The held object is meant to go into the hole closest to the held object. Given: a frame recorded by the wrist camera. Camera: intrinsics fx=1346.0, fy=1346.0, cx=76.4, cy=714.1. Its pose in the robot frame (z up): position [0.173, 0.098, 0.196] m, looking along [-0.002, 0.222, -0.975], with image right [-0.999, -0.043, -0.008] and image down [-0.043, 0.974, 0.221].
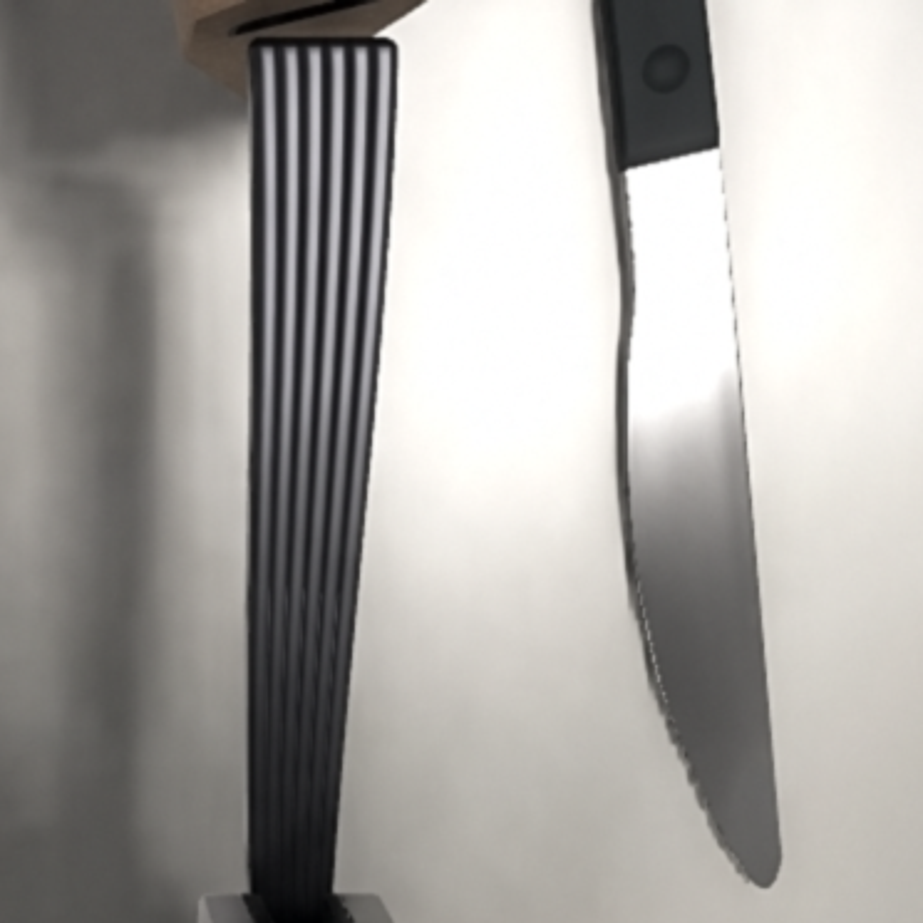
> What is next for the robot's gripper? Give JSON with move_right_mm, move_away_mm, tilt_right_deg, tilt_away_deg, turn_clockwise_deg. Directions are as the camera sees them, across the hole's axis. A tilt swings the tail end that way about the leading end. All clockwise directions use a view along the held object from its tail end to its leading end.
{"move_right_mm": -0.1, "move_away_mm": 0.4, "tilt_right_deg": 13, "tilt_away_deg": 0, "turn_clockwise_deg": -2}

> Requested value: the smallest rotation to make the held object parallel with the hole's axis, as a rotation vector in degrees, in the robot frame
[2, 1, 12]

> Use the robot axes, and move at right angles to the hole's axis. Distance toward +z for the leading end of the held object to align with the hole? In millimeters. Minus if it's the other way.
-0.4

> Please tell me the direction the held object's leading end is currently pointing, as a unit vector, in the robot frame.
[0.04, -1.00, 0.04]
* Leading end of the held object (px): (323, 36)
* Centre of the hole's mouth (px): (317, 10)
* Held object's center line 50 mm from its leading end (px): (302, 529)
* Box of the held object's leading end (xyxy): [248, 33, 397, 39]
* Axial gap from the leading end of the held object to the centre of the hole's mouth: 2.6 mm
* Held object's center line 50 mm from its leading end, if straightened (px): (404, 520)
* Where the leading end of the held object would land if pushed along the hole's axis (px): (318, 9)
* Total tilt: 12.7°
